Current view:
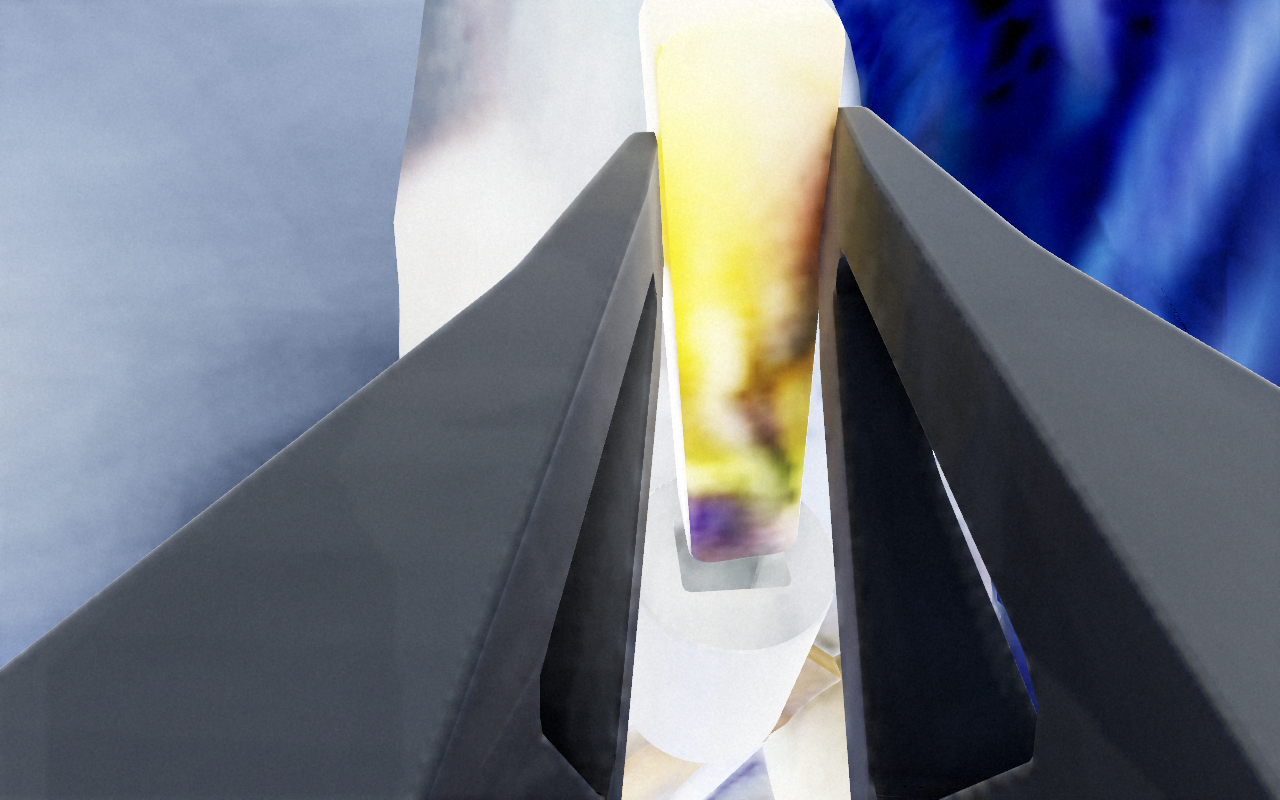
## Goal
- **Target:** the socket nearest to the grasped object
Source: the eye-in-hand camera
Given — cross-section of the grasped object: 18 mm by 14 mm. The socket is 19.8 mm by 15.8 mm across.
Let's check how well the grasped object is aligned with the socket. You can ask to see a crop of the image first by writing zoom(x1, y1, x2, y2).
zoom(430, 140, 1040, 750)
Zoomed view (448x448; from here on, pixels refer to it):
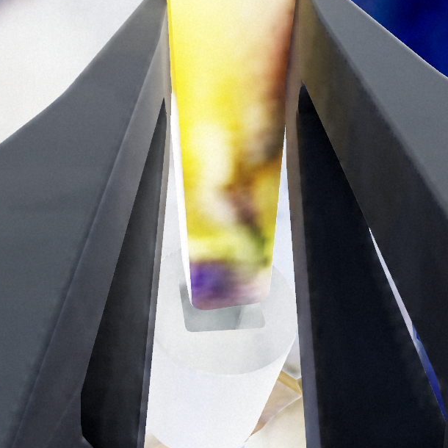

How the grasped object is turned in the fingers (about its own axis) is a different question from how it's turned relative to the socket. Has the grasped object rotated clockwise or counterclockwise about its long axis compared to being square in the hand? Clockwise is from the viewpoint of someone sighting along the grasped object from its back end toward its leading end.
Counterclockwise

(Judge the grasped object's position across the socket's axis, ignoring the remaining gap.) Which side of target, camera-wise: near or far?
Near.

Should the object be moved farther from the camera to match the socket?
Yes

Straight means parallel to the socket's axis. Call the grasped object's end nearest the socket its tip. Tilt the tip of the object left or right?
Left

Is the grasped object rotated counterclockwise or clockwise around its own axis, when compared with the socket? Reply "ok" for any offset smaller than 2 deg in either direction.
ok
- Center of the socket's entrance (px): (220, 302)
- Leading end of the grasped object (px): (224, 284)
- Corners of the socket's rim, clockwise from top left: (177, 278), (252, 274), (266, 327), (186, 332)
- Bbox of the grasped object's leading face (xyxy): [186, 256, 266, 314]
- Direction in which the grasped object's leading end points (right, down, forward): [0.09, 0.71, 0.70]
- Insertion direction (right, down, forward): [-0.05, 0.70, 0.72]
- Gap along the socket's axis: 10.7 mm
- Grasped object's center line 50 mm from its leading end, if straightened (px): (266, 115)
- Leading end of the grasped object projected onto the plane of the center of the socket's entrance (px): (218, 309)
